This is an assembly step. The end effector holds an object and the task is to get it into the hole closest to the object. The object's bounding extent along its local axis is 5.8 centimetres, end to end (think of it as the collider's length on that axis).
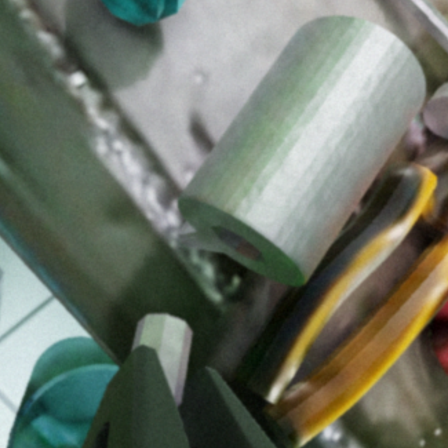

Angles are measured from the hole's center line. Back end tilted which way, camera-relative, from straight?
Toward the camera.
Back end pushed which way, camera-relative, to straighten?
Away from the camera.
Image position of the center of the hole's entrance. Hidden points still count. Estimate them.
(238, 244)
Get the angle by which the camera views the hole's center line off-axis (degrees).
76°
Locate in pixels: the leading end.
(165, 324)
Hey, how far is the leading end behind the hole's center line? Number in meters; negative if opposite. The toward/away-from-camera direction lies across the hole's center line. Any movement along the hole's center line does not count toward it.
-0.0002
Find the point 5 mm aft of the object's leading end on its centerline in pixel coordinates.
(161, 345)
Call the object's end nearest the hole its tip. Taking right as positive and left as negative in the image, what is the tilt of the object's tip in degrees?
-22°
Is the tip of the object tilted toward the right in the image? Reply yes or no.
no
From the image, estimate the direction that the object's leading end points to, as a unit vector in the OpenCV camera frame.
[0.17, -0.84, 0.51]
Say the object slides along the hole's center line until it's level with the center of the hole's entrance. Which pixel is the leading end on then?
(226, 236)
